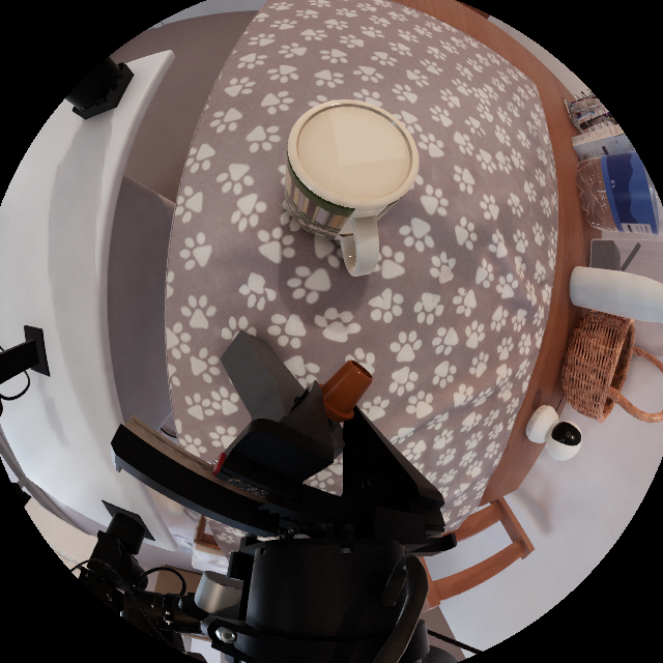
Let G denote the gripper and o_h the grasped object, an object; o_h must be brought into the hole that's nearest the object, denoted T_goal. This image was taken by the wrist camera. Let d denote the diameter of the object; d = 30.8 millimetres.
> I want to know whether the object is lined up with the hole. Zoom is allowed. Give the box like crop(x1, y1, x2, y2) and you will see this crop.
crop(260, 330, 380, 450)
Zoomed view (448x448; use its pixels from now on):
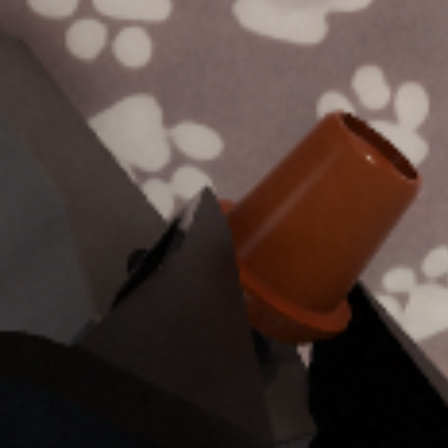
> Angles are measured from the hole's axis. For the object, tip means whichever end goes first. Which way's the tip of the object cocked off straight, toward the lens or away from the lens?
Away
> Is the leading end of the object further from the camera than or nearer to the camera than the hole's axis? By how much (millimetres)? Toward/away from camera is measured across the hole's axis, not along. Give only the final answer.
4 mm further
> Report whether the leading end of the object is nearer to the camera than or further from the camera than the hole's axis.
further
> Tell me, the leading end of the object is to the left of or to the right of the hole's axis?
right
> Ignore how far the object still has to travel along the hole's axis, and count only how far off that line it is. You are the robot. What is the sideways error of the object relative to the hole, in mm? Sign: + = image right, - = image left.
+3 mm
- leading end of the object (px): x=255, y=290
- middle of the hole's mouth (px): x=204, y=317
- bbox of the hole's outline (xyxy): [127, 248, 277, 389]
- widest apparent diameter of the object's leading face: 158 px
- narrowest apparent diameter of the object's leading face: 62 px
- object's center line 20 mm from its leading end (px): x=330, y=204
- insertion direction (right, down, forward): [-0.65, 0.76, 0.07]
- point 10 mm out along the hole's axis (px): x=243, y=276
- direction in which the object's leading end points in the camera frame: [-0.61, 0.78, 0.16]
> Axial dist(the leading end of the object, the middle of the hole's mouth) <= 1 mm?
no
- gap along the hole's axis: 9 mm
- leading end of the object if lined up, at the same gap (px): x=237, y=282
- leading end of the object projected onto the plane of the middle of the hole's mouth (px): x=222, y=324
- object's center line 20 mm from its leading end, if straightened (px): x=334, y=203
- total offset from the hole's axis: 5 mm
